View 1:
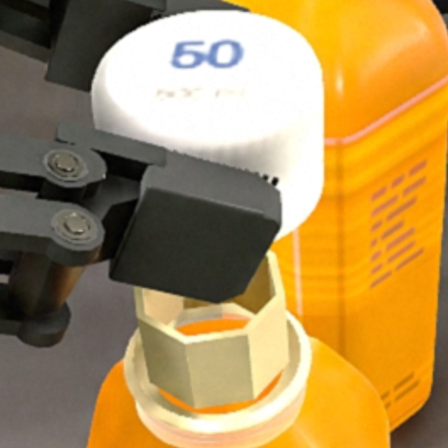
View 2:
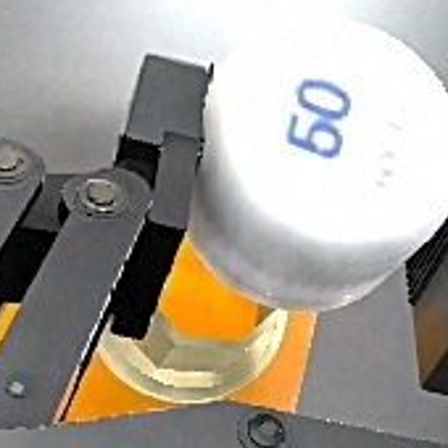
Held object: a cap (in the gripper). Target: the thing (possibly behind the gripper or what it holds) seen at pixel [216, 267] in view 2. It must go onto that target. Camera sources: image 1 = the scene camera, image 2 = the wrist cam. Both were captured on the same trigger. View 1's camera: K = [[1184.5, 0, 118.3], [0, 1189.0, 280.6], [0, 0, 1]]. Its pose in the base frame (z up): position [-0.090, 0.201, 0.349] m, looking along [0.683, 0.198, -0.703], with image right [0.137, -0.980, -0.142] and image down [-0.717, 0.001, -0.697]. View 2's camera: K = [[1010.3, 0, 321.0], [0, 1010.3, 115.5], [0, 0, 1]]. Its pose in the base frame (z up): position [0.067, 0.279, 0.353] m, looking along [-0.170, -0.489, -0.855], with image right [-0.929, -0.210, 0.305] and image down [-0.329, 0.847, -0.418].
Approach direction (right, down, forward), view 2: [-0.30, 0.42, 0.86]
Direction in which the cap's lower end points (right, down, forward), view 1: [0.12, 0.71, 0.70]
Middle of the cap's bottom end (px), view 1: [213, 182]
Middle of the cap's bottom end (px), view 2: [295, 193]
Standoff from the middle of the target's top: 26.2 mm
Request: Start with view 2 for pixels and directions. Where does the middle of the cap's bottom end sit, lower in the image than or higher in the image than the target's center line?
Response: Higher
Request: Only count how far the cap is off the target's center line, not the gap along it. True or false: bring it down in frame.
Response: True
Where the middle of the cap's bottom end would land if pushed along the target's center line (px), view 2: [247, 253]
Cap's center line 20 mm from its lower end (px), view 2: [342, 129]
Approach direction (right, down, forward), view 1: [0.14, 0.70, 0.70]
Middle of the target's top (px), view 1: [207, 285]
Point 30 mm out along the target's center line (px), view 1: [189, 146]
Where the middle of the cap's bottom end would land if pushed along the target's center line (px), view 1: [227, 303]
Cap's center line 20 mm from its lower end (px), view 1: [204, 71]
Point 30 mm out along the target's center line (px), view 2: [267, 198]
